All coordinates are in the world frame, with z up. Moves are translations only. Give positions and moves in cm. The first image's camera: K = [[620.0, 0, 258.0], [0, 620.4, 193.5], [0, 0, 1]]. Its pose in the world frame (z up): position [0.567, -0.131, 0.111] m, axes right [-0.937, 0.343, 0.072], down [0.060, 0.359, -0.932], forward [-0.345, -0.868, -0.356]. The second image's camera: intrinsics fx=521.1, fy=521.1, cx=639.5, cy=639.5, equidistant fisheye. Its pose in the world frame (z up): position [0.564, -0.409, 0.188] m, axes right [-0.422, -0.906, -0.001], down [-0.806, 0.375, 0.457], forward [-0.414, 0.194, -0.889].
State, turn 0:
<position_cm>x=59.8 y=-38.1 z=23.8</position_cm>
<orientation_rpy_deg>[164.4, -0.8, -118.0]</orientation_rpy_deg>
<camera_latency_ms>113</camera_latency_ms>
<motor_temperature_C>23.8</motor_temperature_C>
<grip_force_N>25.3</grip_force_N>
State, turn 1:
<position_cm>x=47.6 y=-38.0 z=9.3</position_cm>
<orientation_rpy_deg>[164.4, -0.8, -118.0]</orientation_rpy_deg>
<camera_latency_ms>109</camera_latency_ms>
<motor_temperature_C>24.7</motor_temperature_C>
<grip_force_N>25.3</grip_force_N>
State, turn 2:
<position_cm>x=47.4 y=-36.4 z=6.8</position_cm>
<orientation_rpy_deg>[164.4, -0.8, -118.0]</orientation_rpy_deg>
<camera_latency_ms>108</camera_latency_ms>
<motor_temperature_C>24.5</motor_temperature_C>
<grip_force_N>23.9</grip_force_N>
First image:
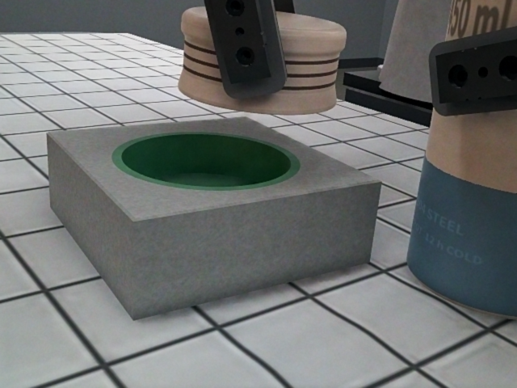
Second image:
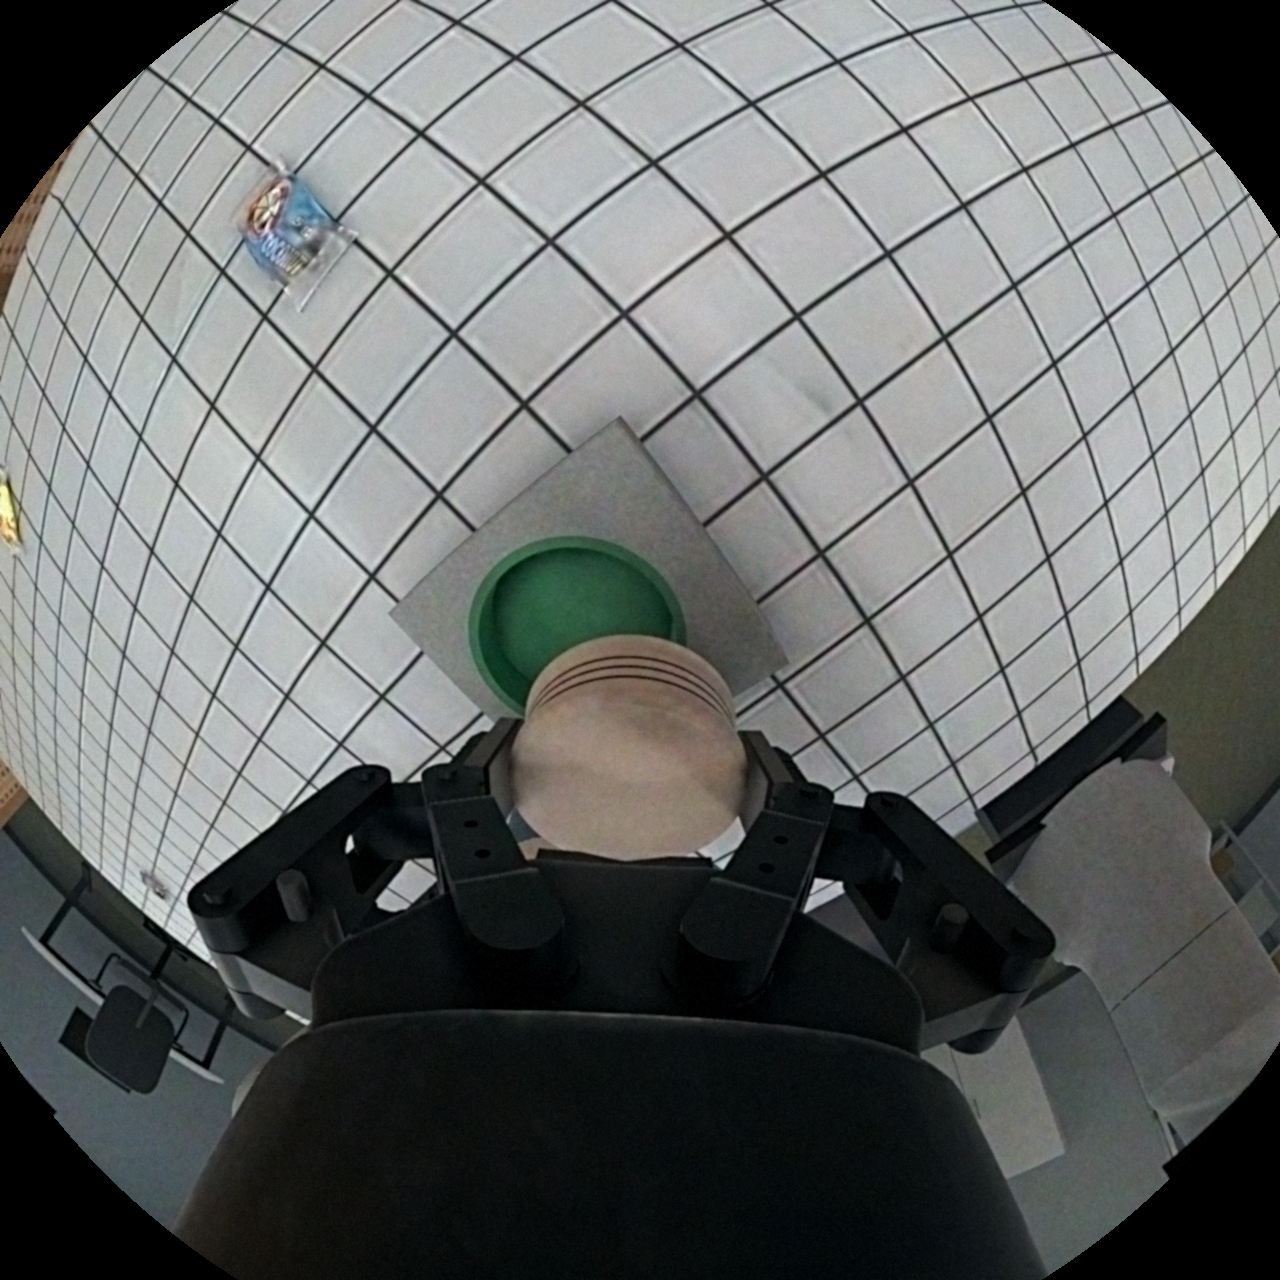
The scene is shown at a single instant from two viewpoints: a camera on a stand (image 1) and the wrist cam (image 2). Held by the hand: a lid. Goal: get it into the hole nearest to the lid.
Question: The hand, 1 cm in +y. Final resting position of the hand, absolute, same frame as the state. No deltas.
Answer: x=47.4 y=-35.4 z=6.8
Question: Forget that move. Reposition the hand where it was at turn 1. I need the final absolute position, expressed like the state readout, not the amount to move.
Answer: x=47.6 y=-38.0 z=9.3
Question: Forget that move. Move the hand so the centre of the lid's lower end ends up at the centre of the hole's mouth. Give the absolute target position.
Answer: x=49.7 y=-35.4 z=4.5
